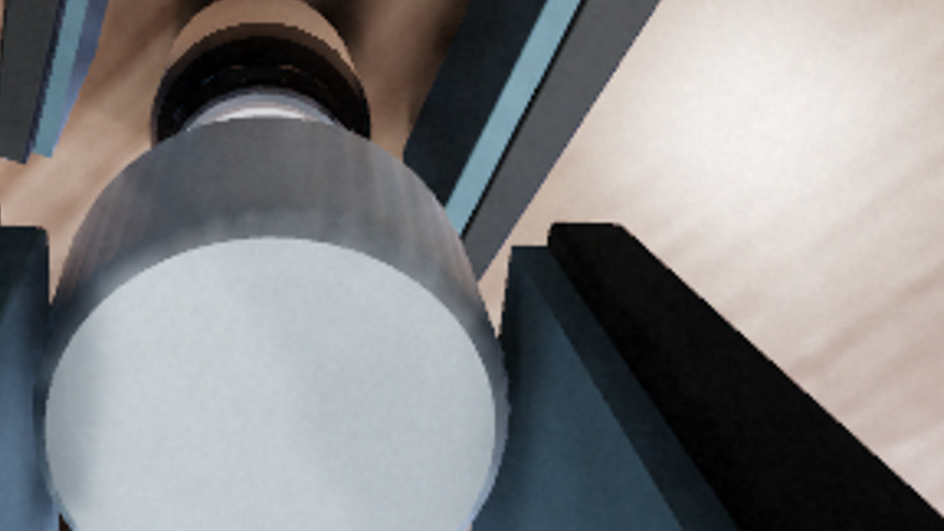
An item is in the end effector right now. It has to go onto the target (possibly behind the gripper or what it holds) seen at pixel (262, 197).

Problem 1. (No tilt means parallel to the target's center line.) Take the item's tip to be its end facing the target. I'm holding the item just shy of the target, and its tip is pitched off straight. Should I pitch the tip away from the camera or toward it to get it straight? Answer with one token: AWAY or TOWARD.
AWAY
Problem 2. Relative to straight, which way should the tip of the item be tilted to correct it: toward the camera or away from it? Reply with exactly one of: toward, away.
away
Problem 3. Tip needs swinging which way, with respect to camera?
Away from the camera.
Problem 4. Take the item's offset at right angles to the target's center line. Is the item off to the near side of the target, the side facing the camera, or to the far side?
near
